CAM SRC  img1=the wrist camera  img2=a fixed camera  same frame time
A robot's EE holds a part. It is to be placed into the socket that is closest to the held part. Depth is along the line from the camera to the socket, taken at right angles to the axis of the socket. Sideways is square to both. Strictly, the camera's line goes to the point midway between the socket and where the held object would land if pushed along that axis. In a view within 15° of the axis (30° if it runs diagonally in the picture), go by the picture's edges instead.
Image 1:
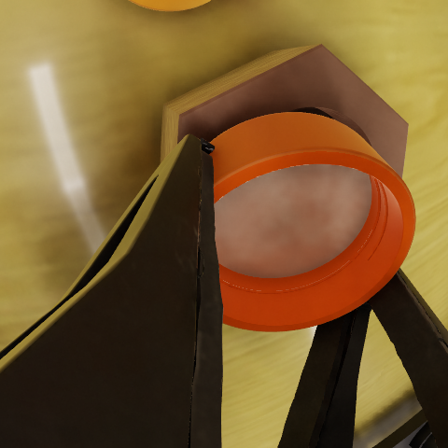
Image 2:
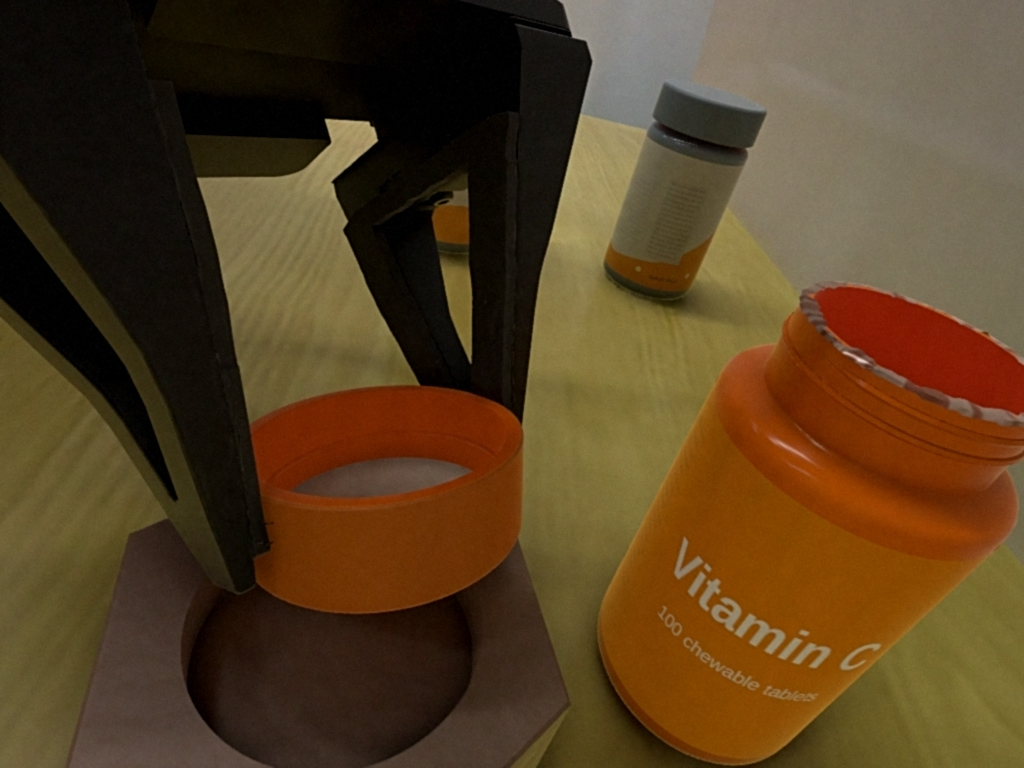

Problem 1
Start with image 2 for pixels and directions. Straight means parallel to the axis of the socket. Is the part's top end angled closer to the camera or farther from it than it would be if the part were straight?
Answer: It's angled farther from the camera.
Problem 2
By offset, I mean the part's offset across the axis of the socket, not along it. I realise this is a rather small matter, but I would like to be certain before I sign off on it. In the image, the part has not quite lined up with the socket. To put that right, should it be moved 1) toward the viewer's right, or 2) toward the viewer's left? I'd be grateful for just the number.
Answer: 2
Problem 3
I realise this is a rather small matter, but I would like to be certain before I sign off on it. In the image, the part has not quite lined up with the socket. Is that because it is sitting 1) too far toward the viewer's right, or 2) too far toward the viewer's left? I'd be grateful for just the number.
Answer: 1
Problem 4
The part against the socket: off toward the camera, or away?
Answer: away
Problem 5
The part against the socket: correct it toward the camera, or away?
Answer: toward the camera
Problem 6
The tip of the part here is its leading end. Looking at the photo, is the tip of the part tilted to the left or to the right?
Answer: To the right.
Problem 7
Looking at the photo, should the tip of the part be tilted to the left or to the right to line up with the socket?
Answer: To the left.
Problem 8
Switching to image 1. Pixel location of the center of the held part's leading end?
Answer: (283, 207)
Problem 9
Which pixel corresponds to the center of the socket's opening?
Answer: (308, 196)
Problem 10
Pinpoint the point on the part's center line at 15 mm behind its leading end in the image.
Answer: (296, 249)
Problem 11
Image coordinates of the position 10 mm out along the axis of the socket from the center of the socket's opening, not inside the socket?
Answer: (328, 207)
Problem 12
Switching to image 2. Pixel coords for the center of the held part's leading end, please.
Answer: (387, 524)
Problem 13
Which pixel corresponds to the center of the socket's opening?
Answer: (342, 614)
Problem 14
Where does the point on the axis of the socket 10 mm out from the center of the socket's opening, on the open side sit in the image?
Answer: (346, 580)
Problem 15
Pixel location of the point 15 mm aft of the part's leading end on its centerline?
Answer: (381, 451)
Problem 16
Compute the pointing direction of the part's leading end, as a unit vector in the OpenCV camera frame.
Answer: [0.00, 0.94, 0.34]
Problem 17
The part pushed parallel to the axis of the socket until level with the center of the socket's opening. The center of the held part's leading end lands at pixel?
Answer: (382, 559)
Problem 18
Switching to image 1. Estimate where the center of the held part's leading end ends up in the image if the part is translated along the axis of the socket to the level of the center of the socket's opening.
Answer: (265, 194)
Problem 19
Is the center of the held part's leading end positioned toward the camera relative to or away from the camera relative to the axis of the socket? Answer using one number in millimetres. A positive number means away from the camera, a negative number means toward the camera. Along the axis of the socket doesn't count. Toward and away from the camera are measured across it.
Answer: -12
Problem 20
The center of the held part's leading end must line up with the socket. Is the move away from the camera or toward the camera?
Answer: Away
